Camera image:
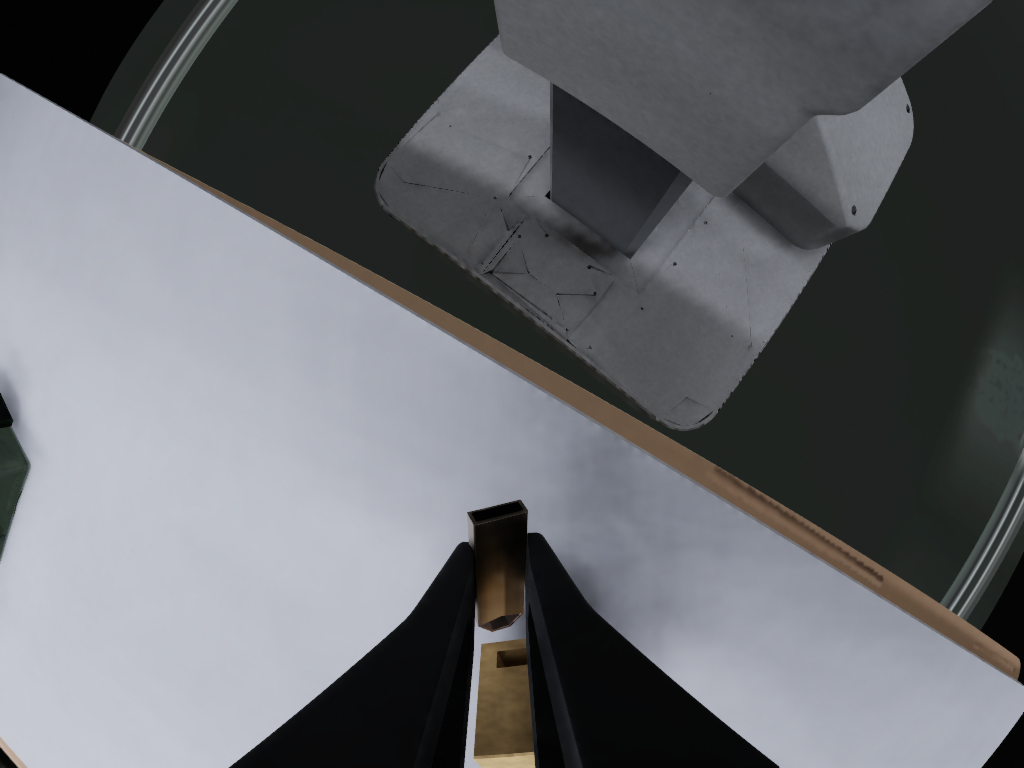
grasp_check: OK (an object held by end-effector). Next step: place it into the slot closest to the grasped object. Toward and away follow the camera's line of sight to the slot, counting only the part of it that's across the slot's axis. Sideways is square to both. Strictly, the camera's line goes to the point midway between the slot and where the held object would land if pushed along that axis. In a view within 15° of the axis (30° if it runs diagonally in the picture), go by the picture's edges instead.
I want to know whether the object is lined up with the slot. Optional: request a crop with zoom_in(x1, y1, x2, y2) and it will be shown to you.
zoom_in(310, 450, 570, 710)
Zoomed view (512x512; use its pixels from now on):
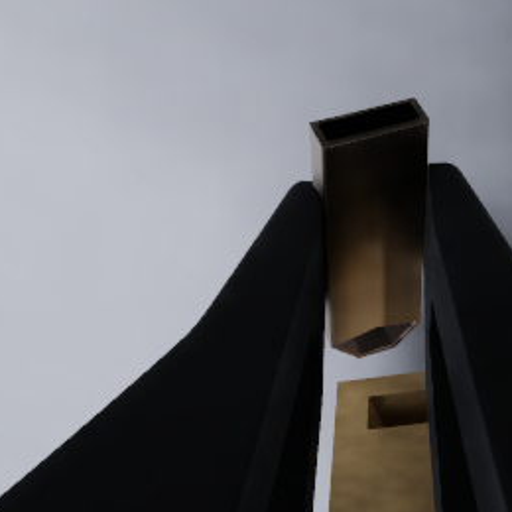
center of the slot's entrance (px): [412, 407]
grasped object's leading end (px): [370, 341]
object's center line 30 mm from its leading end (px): [369, 173]
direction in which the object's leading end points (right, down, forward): [-0.01, 0.90, 0.44]
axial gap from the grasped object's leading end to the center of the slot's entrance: 22.1 mm
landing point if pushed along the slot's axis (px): [413, 427]
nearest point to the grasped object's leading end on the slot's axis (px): [369, 320]
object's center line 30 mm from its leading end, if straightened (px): [294, 180]
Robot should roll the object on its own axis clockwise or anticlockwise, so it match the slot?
clockwise
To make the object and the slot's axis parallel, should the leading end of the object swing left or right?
right
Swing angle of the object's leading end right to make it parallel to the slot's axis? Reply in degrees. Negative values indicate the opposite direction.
15
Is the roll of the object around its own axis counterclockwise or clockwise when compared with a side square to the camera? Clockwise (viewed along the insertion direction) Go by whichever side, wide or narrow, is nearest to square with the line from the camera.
counterclockwise
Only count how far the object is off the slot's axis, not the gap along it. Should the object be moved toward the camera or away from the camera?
away from the camera
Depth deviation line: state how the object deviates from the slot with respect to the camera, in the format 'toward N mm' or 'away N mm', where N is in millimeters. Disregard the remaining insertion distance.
toward 3.4 mm
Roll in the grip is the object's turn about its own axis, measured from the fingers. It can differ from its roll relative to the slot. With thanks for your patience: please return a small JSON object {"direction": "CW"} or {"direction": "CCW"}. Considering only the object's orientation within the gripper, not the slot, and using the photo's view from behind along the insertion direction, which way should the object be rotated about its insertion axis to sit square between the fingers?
{"direction": "CW"}
